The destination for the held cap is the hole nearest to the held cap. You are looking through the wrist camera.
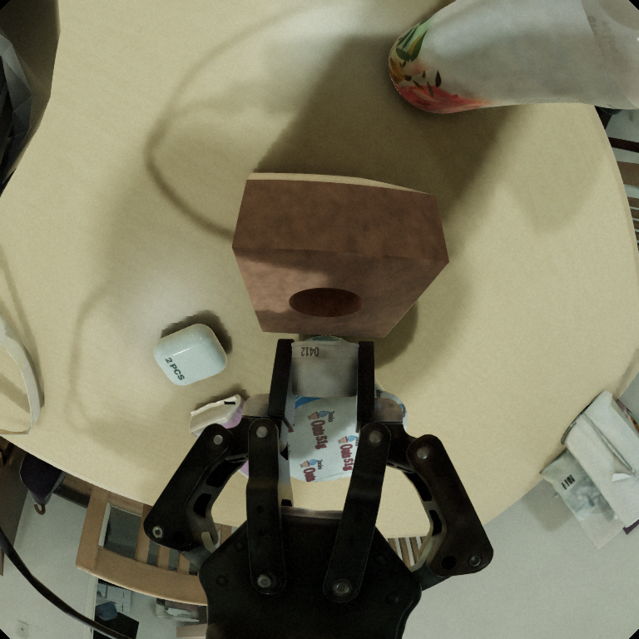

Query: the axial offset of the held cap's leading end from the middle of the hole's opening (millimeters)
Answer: 15.8

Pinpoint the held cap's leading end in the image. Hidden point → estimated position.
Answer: (326, 344)

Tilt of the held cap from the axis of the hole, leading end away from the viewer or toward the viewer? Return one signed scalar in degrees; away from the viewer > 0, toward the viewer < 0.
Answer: -9.1

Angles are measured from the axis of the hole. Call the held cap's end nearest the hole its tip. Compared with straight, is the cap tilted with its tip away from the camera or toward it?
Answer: It's tilted with its tip toward the camera.

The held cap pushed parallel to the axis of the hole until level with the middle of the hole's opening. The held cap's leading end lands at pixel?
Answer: (326, 312)

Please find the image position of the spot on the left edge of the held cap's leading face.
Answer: (291, 343)

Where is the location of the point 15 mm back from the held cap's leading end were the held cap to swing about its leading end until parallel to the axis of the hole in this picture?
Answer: (325, 377)

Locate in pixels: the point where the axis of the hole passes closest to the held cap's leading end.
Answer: (325, 338)

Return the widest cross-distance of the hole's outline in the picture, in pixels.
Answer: 75

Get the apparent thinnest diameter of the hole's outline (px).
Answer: 29

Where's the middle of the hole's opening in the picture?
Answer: (326, 304)

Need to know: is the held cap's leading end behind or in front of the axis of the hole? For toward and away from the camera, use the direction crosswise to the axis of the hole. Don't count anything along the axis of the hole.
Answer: behind

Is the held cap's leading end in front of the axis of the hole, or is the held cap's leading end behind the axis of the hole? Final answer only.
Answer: behind

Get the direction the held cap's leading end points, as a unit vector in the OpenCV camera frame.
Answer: [0.03, -0.98, 0.19]

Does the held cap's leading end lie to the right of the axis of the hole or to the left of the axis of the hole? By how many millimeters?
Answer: 0.5 mm right

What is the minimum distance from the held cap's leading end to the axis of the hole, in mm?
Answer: 10.7
